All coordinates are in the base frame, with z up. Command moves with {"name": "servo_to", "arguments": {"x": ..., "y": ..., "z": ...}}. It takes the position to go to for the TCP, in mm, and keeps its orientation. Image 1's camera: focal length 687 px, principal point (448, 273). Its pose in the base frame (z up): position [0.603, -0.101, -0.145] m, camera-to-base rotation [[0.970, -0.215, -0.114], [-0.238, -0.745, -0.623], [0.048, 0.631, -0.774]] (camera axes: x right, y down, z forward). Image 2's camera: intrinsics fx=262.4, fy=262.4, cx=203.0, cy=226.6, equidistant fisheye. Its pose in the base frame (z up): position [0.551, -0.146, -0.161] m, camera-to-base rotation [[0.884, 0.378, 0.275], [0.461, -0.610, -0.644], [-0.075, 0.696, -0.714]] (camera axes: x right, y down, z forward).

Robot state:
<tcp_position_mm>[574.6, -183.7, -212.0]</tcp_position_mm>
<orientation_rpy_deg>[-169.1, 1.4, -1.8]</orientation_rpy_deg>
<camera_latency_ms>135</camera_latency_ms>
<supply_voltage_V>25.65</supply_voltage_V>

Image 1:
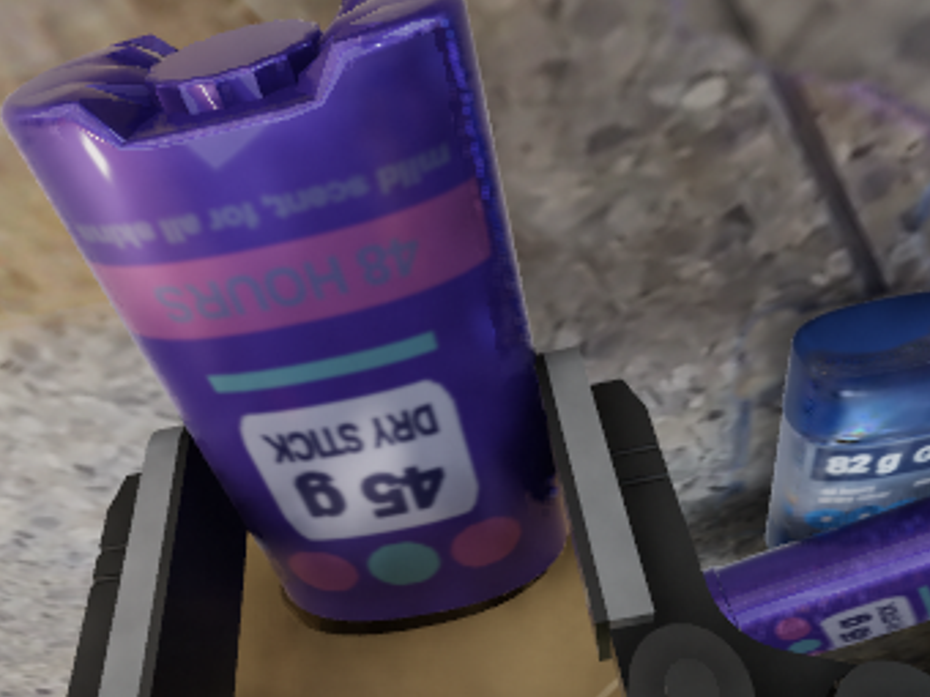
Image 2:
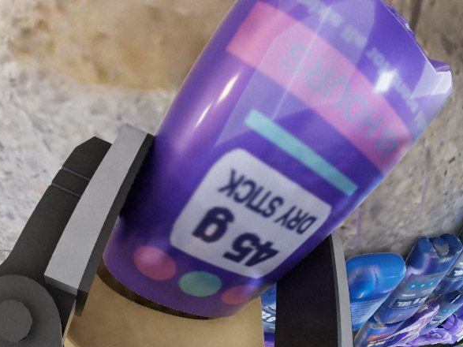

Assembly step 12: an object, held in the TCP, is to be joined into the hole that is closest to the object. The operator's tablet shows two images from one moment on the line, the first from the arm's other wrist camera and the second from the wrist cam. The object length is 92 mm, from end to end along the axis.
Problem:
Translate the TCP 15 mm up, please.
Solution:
{"name": "servo_to", "arguments": {"x": 574.6, "y": -183.7, "z": -197.0}}
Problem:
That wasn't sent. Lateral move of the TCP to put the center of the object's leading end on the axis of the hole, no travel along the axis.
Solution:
{"name": "servo_to", "arguments": {"x": 572.2, "y": -183.7, "z": -213.1}}
